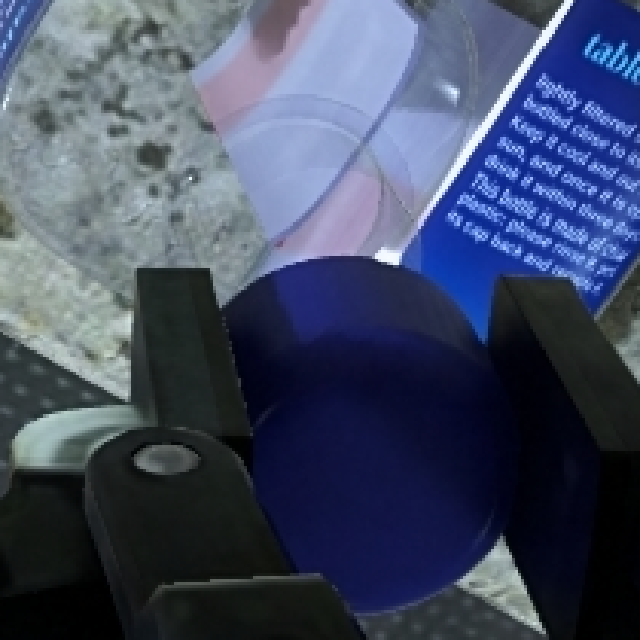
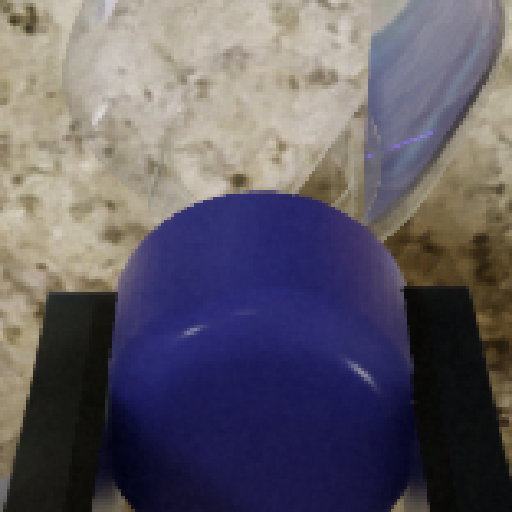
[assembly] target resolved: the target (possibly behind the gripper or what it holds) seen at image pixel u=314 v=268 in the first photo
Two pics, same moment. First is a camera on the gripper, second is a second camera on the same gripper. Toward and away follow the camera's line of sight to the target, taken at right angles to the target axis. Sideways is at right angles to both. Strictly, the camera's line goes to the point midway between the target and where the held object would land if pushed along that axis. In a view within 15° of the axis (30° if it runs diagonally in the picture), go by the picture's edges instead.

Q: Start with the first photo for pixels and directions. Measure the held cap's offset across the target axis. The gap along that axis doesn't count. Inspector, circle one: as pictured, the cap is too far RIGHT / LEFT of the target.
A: Left
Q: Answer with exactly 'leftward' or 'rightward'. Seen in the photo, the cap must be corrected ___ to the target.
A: rightward
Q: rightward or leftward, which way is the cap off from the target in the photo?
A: leftward
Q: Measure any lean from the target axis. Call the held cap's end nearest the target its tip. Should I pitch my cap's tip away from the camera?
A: No.
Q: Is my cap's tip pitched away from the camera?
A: Yes.
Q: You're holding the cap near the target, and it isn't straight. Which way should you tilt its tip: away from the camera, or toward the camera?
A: toward
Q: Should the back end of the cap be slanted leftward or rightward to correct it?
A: It should be slanted rightward.
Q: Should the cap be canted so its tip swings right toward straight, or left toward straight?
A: Left
